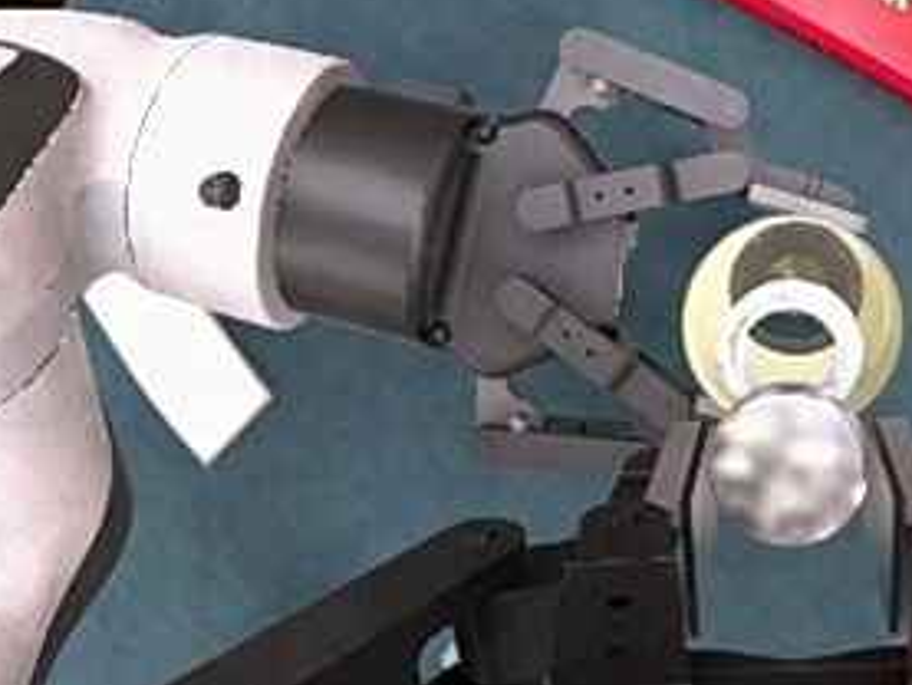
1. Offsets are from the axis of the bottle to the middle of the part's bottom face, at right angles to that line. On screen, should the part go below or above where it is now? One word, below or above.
above
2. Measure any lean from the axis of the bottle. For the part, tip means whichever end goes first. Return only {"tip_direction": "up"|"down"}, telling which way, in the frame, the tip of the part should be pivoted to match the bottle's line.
{"tip_direction": "up"}
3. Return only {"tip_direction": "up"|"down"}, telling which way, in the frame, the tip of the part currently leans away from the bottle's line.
{"tip_direction": "down"}
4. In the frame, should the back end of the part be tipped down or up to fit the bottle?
down
